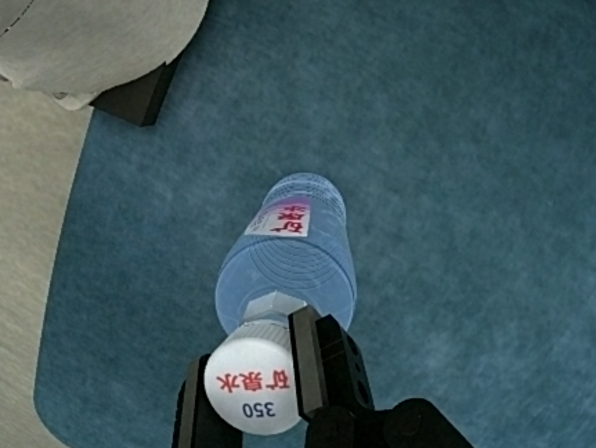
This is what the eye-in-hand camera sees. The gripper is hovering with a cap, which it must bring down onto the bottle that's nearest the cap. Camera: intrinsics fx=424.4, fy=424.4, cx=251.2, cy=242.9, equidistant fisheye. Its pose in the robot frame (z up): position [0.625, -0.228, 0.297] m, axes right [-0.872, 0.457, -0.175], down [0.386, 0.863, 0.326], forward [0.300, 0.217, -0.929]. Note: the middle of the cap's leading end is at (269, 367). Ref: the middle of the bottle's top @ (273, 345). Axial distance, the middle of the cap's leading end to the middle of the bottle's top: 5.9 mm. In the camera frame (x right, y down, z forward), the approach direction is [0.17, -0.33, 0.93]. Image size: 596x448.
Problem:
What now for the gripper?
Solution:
Tilt the cap's back end 10° to the right and 9° further from the camera, pivoting on its leading end. Move the cap 0.5 cm nearer to the camera. Then push it straight on.
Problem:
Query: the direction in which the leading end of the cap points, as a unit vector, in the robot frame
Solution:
[-0.04, 0.22, -0.97]
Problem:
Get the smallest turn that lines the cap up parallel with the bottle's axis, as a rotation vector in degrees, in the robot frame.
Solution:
[-13, -3, 0]
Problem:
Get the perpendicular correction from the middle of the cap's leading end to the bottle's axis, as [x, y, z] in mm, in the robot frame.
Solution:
[-2.5, -3.8, 0.0]
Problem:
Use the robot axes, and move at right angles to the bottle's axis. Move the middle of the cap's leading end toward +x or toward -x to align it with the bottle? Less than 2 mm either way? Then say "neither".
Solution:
-x
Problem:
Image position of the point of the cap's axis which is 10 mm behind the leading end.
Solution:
(260, 380)
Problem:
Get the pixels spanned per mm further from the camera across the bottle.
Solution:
2.5
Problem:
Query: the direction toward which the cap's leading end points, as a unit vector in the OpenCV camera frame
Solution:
[0.31, -0.15, 0.94]
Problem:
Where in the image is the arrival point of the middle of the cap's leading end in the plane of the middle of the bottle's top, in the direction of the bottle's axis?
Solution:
(272, 357)
